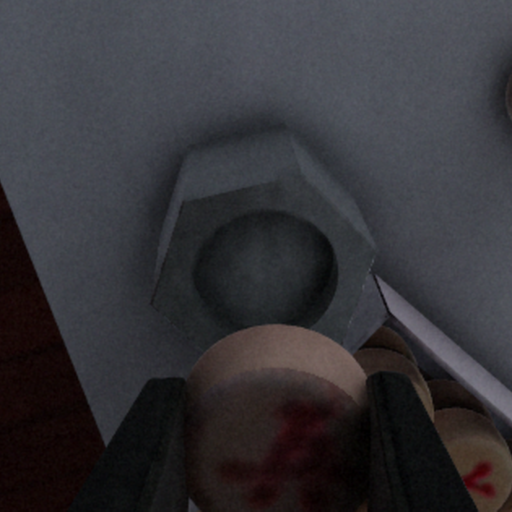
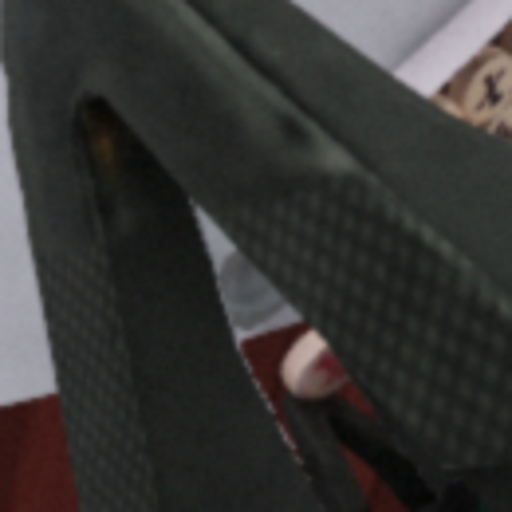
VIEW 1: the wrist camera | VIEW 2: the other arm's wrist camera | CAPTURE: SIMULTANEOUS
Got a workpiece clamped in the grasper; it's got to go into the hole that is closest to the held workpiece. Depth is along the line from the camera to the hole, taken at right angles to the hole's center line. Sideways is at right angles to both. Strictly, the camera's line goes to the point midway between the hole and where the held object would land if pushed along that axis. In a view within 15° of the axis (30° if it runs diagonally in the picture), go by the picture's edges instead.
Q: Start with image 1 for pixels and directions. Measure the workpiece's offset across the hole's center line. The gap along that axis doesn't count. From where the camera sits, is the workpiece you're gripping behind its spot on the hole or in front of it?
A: In front
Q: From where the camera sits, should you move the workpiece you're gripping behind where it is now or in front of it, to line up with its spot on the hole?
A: Behind
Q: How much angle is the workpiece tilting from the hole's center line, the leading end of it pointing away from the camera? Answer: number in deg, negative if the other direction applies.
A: 1
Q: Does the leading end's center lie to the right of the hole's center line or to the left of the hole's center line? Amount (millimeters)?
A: left, 1 mm
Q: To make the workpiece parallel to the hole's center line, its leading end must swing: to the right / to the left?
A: left
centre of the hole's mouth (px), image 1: (264, 278)
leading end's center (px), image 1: (277, 403)
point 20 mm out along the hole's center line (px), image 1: (274, 340)
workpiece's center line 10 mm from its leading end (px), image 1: (276, 461)
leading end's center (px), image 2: (317, 349)
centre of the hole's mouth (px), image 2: (265, 275)
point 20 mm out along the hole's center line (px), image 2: (297, 306)
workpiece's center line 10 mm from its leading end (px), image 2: (332, 370)
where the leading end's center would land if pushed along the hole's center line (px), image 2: (249, 280)
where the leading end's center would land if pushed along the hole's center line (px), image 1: (256, 250)
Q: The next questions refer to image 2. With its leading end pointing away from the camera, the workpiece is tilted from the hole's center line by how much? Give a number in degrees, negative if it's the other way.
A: -3
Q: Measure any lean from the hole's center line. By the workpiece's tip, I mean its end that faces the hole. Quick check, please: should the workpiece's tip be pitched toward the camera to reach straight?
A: No
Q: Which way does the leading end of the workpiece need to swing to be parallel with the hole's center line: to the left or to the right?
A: left
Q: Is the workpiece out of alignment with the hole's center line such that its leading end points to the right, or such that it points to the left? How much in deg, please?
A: right, 5°
